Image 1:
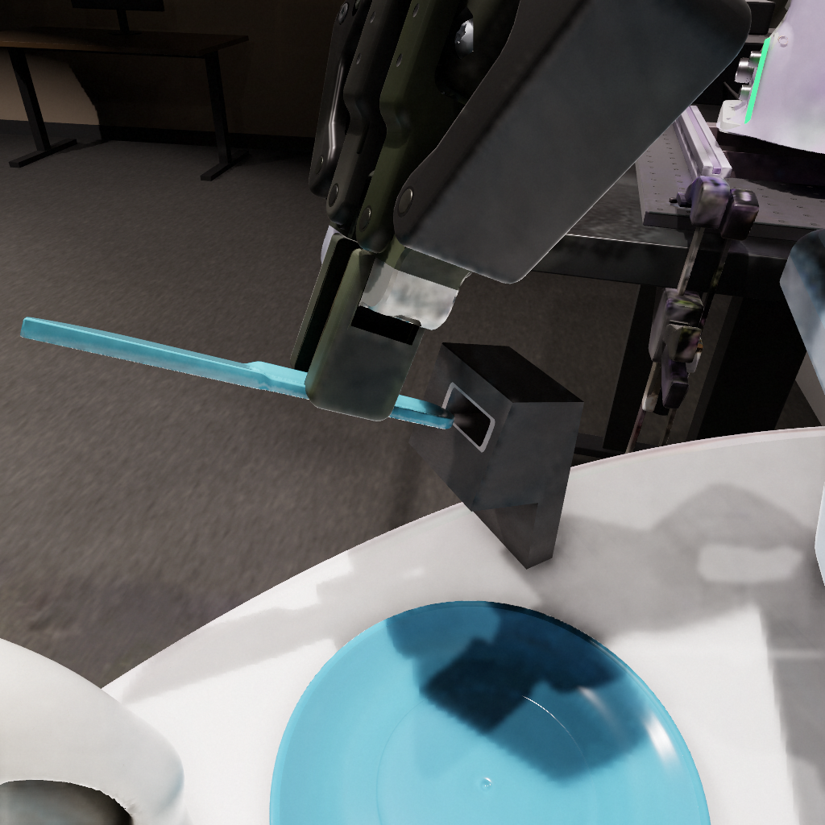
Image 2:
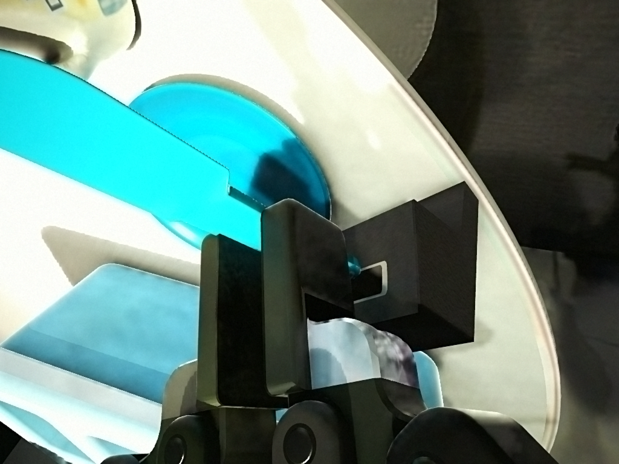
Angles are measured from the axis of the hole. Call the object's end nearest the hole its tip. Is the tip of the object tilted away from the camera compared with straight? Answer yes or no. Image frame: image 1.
no
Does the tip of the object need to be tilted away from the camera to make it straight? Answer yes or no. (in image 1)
yes
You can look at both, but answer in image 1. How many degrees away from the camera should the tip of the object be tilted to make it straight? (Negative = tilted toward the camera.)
4°
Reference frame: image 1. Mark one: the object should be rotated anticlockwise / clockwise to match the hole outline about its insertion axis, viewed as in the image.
clockwise
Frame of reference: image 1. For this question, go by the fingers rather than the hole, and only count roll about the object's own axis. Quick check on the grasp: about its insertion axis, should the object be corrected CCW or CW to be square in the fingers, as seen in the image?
CW
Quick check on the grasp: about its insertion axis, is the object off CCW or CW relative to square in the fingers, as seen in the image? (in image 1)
CCW
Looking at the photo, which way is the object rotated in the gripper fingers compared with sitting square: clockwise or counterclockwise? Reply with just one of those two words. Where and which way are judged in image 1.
counterclockwise
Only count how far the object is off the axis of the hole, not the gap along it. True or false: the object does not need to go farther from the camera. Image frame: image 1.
True
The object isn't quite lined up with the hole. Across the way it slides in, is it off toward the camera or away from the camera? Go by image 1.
away
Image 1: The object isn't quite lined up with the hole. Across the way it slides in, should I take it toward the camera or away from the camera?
toward
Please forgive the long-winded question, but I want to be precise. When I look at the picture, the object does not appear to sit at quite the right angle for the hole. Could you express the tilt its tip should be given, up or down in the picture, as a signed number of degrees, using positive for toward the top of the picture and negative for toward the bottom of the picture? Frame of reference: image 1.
+12°
